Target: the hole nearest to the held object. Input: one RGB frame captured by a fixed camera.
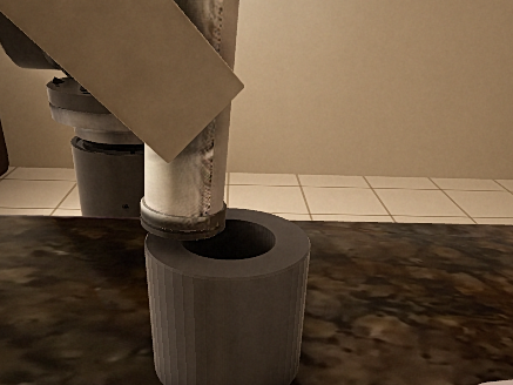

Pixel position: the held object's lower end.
(183, 224)
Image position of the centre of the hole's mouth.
(228, 237)
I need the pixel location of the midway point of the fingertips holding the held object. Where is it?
(183, 97)
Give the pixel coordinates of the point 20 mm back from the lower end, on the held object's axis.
(186, 141)
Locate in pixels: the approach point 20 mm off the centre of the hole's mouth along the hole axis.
(229, 155)
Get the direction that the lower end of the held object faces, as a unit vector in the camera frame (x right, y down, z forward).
[-0.11, 0.87, 0.47]
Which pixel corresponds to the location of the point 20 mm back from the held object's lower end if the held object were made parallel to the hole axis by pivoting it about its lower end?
(180, 141)
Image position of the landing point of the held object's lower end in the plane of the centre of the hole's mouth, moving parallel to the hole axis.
(184, 233)
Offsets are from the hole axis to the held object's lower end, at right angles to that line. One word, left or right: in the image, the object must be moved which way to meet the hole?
right
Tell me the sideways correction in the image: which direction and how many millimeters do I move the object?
Right, 10.7 mm
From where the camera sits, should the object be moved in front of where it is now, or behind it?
in front
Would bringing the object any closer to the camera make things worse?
No
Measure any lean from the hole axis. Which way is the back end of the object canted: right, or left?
It's canted right.
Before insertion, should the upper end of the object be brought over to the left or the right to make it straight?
left
